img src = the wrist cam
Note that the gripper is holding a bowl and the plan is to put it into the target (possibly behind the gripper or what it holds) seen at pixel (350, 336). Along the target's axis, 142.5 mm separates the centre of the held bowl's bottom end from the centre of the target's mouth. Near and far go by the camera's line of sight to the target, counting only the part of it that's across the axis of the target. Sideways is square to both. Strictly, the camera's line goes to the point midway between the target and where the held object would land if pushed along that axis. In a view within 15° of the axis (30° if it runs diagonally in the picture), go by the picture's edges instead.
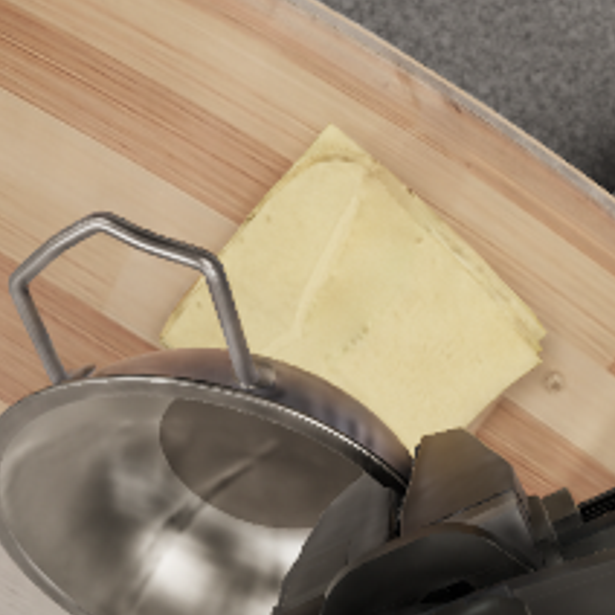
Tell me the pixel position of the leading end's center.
(259, 455)
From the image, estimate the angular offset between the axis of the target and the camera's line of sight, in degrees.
19.5°
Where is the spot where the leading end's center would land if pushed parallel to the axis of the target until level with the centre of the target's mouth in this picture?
(353, 286)
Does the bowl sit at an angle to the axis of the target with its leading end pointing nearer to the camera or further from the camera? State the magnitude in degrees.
Nearer, 21.4°
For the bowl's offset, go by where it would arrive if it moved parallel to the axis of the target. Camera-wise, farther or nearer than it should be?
Nearer
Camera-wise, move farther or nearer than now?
Farther
